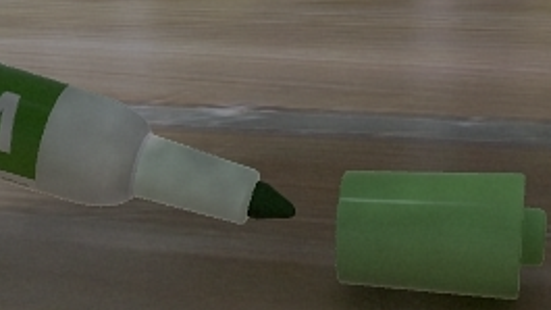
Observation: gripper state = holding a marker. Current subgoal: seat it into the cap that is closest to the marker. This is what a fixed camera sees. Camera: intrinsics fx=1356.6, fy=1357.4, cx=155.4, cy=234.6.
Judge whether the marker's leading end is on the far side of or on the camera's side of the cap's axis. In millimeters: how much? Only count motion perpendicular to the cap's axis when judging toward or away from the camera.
Can't tell exactly from this view: probably between 6.0 mm to the camera's side and 5.0 mm to the far side. A closer look or another angle would help.

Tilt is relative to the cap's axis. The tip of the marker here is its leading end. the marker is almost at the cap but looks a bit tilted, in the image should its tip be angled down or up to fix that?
its tip should be angled up.

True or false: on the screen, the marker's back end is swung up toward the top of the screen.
True

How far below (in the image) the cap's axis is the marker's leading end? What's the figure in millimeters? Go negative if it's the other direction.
-1.6

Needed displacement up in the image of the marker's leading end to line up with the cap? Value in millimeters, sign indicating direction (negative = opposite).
-1.6
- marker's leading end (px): (296, 212)
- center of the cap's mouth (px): (343, 227)
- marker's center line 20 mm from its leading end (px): (161, 172)
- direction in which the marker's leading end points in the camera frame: [0.94, 0.29, -0.17]
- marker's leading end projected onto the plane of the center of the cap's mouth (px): (343, 215)
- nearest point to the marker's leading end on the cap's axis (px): (296, 224)
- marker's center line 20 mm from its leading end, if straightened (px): (158, 205)
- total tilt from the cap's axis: 14.4°
